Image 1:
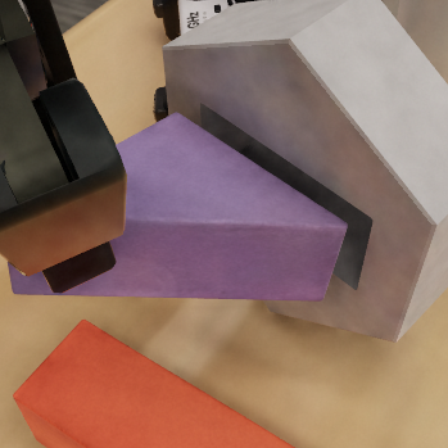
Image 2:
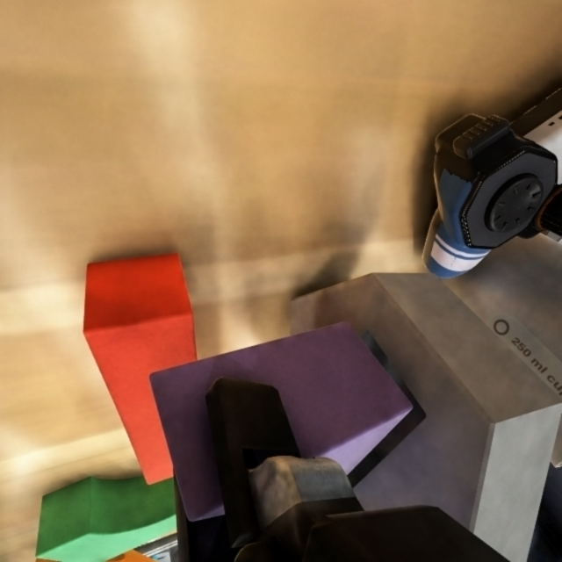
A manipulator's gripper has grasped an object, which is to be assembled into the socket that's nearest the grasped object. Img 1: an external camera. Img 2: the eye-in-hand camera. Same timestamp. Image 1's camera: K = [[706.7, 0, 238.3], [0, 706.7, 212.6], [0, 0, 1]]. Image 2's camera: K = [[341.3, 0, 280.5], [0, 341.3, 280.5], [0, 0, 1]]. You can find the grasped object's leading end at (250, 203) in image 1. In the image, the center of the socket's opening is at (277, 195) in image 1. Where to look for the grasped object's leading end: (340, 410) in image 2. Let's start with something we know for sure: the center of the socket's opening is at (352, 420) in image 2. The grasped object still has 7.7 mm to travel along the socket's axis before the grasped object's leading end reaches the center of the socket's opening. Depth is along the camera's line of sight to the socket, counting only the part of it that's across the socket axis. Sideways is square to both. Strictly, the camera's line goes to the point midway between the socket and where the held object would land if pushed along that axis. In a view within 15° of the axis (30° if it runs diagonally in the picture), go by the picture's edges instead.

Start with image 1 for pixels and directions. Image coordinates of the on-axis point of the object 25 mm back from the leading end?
(201, 240)

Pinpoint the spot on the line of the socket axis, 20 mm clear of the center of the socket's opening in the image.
(237, 228)

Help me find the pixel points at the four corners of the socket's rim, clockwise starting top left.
(200, 101), (373, 218), (356, 291), (204, 178)

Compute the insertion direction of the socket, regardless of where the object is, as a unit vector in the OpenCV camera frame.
[0.70, -0.55, 0.46]

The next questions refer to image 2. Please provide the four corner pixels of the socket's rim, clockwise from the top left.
(367, 328), (427, 416), (339, 501), (306, 422)

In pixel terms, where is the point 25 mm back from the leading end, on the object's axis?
(291, 432)

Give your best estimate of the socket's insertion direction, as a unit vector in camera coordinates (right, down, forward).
[0.90, -0.01, 0.45]

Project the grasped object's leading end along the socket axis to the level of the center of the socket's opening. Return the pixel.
(355, 407)

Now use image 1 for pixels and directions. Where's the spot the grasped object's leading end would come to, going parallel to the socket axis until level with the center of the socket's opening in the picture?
(265, 191)

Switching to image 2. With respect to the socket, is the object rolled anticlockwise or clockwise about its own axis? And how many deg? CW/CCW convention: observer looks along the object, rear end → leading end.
2° clockwise

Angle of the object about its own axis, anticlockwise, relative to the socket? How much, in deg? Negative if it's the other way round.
-2

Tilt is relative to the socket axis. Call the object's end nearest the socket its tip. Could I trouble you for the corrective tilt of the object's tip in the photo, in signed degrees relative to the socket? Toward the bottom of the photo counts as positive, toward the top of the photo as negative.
+9°

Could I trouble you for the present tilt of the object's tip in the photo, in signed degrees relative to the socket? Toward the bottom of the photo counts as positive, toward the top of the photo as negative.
-9°

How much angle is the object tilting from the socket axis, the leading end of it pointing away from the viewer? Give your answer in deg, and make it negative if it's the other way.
0

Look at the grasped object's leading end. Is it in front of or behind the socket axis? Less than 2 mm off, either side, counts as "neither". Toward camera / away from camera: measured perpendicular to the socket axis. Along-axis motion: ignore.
In front

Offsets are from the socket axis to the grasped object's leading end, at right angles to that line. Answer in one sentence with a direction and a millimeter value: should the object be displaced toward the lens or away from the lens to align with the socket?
It should be displaced 4.3 mm away from the lens.

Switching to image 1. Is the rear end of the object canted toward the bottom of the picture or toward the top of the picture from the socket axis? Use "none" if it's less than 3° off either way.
none

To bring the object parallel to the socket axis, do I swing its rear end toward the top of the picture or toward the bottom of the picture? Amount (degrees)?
1° down

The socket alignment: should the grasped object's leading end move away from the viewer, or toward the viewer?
Toward
